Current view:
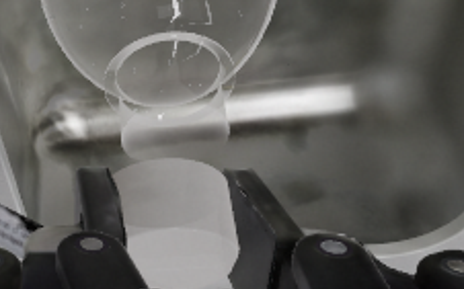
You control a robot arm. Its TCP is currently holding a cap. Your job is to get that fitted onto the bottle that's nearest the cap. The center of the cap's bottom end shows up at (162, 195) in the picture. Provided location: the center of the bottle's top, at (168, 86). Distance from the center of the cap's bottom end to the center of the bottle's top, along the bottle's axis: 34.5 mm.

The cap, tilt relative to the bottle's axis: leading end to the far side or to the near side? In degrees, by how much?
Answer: 3.6° to the near side

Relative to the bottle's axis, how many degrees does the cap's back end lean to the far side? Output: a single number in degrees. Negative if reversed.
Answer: +3.6

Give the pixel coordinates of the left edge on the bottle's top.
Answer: (104, 93)

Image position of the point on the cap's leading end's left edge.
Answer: (98, 202)

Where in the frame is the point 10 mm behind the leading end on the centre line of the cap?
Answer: (166, 233)

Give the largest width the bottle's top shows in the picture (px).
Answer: 132

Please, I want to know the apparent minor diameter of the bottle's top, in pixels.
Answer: 90

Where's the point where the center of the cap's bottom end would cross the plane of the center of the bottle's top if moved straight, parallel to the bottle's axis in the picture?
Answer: (152, 88)

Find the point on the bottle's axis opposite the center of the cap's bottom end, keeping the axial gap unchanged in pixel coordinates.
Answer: (181, 193)
